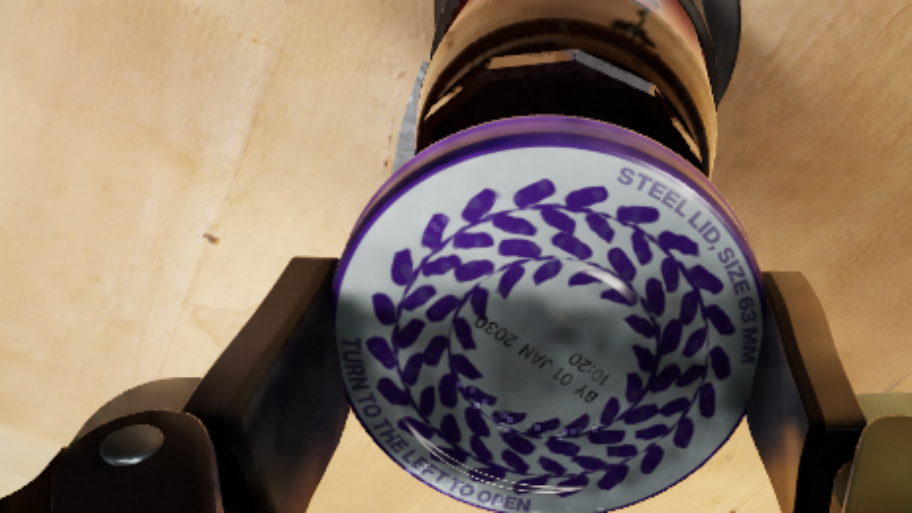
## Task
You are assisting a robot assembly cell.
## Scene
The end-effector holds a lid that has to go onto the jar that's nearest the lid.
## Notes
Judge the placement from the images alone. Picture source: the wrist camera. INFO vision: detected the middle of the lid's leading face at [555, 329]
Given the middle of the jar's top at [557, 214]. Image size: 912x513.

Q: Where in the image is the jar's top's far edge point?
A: [540, 331]
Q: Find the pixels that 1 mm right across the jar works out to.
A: 5.0
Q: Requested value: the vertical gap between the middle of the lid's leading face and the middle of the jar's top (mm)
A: 37.1 mm
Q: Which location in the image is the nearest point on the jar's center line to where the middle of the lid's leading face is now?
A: [539, 324]
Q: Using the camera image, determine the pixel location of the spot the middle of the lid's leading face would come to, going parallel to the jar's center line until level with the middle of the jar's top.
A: [570, 218]
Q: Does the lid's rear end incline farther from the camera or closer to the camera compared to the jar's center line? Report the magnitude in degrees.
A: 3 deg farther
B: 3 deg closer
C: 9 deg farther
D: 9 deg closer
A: D
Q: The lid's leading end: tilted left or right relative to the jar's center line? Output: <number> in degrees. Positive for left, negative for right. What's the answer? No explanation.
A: +2
